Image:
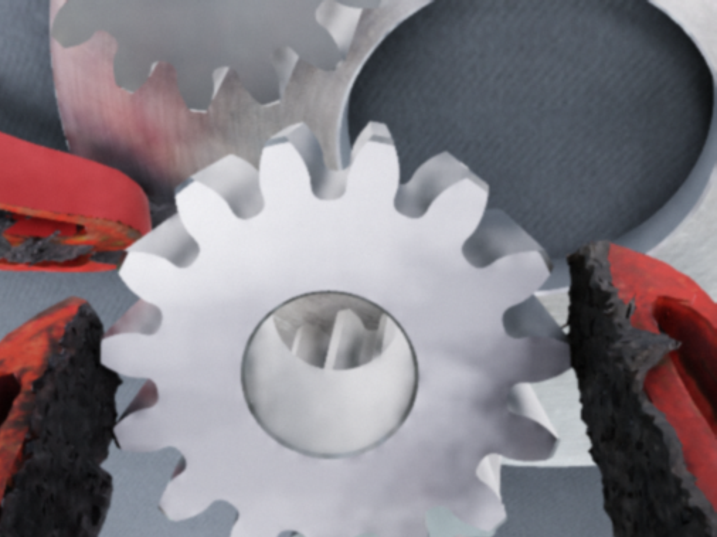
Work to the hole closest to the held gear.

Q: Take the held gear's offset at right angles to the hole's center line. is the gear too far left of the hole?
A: yes
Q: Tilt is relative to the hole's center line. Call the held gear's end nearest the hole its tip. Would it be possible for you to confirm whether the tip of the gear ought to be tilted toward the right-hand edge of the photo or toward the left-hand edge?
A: It ought to be tilted toward the right-hand edge.
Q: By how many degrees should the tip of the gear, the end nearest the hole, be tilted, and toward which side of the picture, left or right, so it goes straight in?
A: 6° to the right
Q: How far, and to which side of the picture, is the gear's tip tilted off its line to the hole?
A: 6° to the left
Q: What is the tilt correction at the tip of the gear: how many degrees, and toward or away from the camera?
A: 29° toward the camera
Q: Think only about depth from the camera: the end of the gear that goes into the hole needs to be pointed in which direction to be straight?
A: Toward the camera
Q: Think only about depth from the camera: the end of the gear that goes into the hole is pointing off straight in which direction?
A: Away from the camera
